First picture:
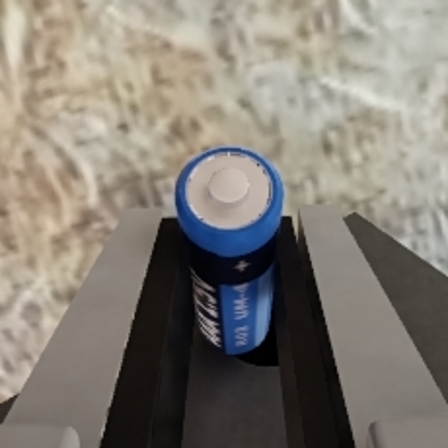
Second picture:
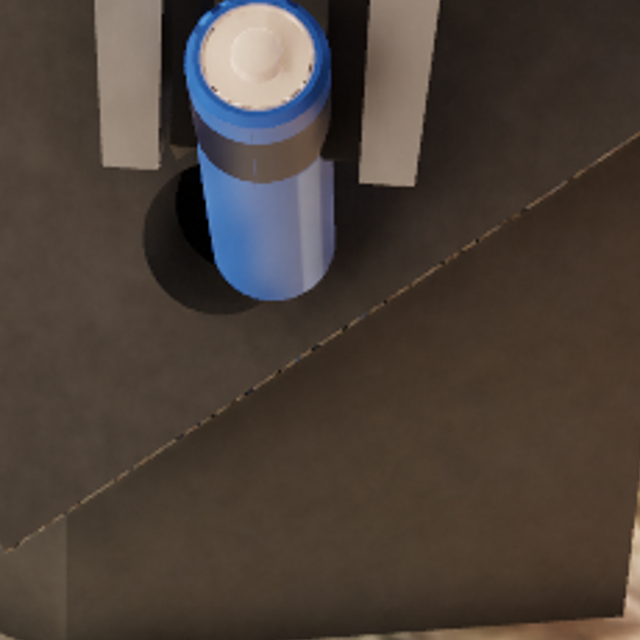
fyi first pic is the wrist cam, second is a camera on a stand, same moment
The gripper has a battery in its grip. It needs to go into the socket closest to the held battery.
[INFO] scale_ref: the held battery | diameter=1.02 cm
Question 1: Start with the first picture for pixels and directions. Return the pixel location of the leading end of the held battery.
x=234, y=321
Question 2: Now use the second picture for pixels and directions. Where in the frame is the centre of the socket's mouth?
x=219, y=238
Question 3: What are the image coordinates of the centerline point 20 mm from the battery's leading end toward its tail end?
x=266, y=164
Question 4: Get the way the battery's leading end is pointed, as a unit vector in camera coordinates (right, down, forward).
[0.00, 0.31, 0.95]
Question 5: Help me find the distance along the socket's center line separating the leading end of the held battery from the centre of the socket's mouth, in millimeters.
2.3
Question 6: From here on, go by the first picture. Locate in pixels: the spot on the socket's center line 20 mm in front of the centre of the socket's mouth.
x=270, y=227
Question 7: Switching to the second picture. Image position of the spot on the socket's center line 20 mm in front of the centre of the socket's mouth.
x=196, y=271
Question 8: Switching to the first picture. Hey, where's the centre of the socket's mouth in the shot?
x=266, y=332
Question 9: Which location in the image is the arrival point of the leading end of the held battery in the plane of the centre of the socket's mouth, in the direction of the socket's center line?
x=234, y=332
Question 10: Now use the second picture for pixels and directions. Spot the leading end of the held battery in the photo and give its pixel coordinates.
x=273, y=246
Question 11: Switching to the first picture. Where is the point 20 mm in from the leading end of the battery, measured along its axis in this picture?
x=232, y=273
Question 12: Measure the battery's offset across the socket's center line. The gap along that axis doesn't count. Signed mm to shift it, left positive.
-4.8 mm
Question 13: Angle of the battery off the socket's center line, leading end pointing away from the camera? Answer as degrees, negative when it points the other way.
26
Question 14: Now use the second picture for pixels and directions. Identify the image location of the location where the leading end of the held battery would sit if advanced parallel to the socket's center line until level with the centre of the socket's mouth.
x=276, y=242
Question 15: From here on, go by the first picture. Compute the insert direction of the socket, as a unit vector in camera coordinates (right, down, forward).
[-0.04, 0.77, 0.63]
